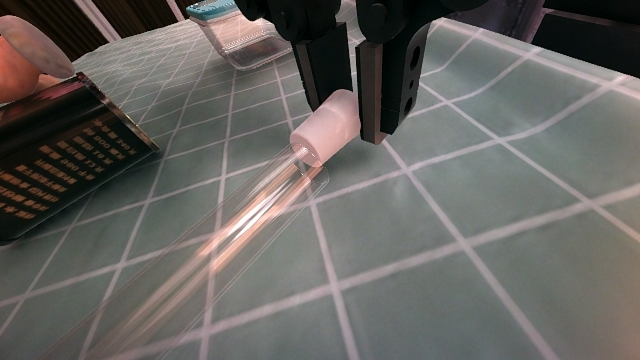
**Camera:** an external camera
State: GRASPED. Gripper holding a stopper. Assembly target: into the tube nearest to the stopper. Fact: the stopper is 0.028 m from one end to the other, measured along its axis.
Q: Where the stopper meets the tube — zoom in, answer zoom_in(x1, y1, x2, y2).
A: zoom_in(240, 70, 380, 210)
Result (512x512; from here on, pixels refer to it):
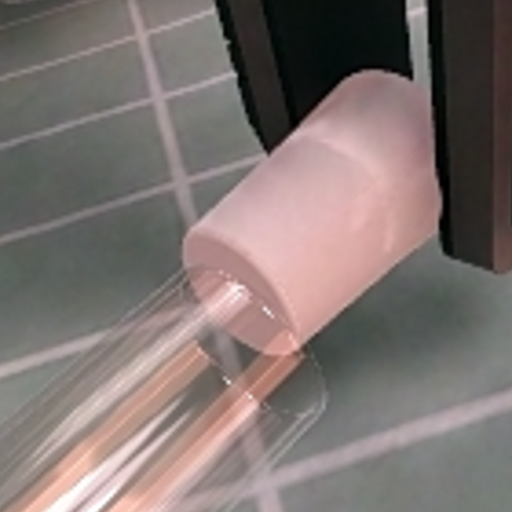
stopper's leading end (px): (235, 298)
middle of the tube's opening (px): (250, 344)
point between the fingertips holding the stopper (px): (425, 150)
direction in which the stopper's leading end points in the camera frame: [-0.64, 0.66, -0.40]
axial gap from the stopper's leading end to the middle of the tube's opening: 2.3 mm
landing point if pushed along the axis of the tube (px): (220, 312)
